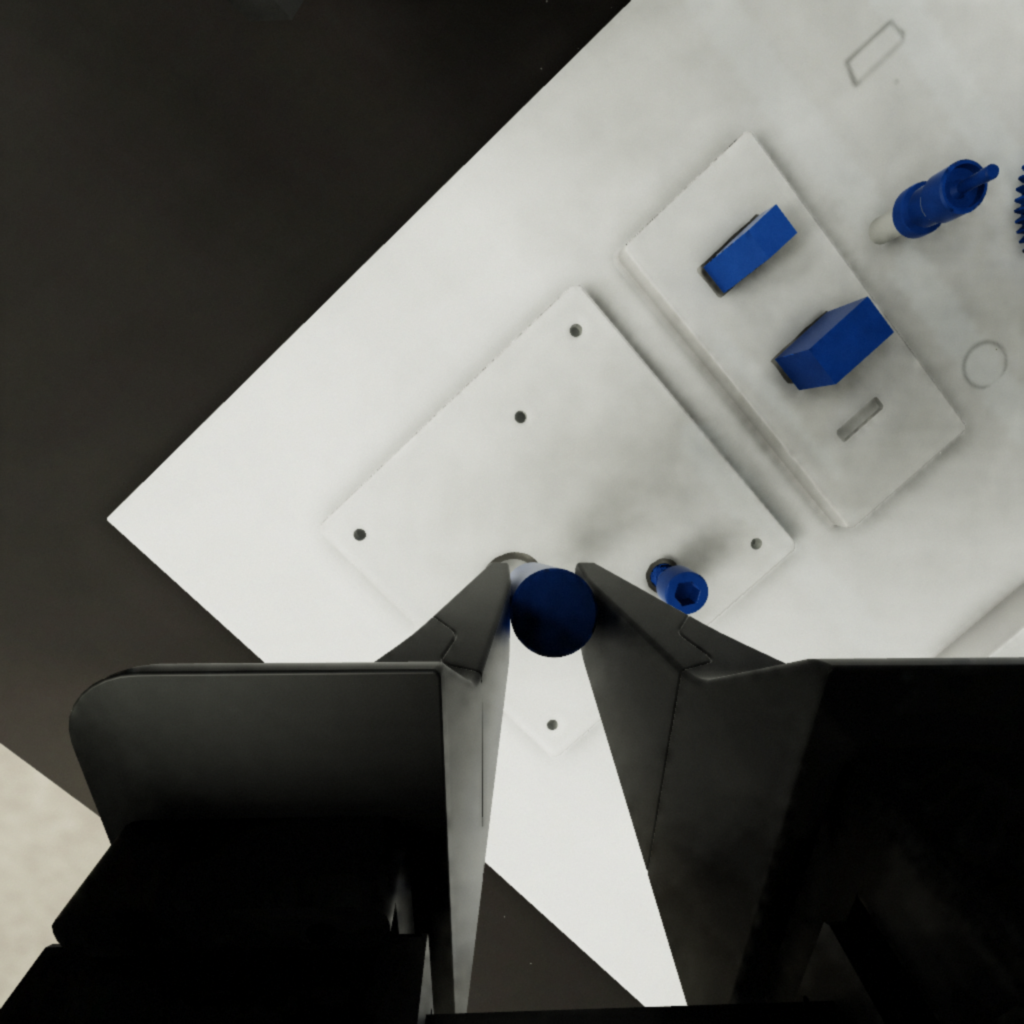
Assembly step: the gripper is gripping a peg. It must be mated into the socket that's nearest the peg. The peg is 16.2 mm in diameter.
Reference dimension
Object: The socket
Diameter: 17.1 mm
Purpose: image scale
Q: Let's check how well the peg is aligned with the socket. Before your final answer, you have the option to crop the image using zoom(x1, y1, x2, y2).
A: zoom(400, 490, 660, 750)
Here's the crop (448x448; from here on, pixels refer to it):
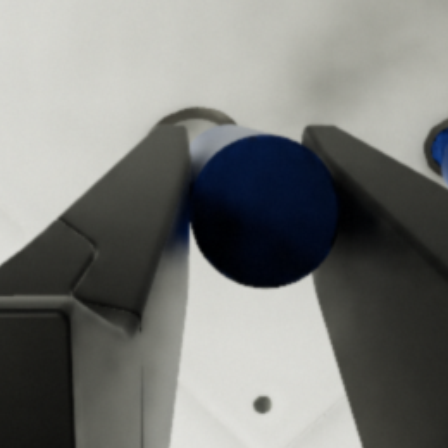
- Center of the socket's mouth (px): (195, 163)
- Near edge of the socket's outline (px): (184, 120)
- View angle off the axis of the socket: 17.1°
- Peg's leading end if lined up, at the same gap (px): (201, 196)
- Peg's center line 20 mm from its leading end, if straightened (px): (242, 217)
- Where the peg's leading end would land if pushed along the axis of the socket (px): (219, 143)
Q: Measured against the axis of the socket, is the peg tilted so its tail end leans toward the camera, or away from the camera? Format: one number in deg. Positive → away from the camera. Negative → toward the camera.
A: -12.7
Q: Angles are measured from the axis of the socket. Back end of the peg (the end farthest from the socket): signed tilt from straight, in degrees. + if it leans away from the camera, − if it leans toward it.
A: -12.7°
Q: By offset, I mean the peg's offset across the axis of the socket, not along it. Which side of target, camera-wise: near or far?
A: Near.
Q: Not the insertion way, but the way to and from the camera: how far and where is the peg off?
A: 2.6 mm too close to the camera
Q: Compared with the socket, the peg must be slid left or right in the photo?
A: Left
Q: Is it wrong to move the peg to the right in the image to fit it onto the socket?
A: Yes
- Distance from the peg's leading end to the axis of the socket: 5.9 mm
